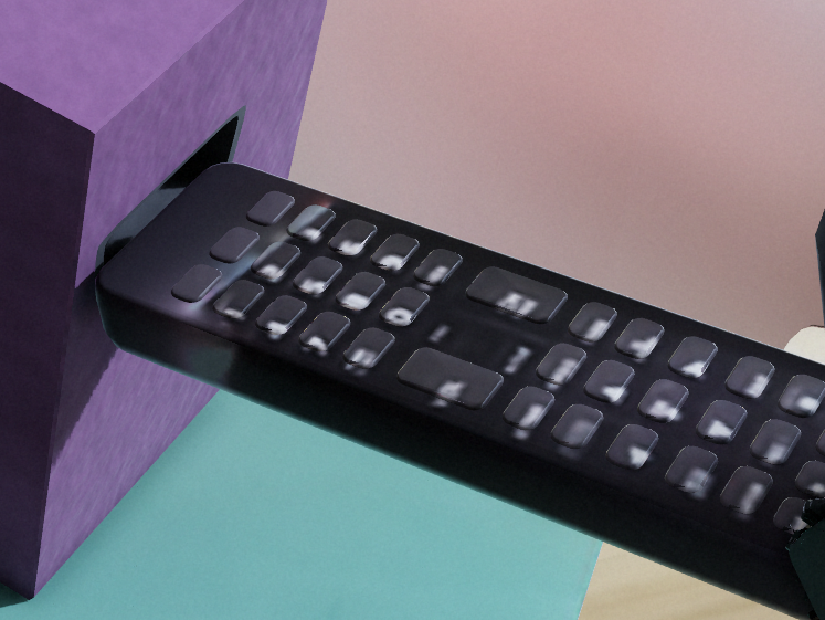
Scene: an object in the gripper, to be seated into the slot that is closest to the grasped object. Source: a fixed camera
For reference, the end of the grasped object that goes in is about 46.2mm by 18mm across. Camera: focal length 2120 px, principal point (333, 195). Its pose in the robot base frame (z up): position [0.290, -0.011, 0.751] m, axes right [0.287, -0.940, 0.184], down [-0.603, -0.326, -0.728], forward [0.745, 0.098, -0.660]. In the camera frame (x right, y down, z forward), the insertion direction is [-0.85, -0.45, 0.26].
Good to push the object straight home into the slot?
Not yet. Tilt the object's back end 8 degrees toward the bottom of the picture and 10 degrees to the far side, pivoting on its leading end. Move the object 8 mm toward the top of the picture and 7 mm to the far side. Then push it straight in.
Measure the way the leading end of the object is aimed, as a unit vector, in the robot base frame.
[0.24, 0.95, -0.21]
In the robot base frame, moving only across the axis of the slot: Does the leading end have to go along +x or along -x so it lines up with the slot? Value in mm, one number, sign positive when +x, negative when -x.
10
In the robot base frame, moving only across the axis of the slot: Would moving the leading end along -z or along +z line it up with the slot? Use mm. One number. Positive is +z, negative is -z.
1
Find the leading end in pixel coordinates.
(155, 248)
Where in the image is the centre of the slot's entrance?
(169, 207)
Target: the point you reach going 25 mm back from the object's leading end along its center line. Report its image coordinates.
(265, 289)
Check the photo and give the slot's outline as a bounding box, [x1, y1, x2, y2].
[103, 118, 238, 292]
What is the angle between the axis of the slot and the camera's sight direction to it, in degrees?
71
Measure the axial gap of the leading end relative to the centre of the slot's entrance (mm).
4
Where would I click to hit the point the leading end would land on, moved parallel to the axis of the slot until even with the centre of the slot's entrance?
(138, 239)
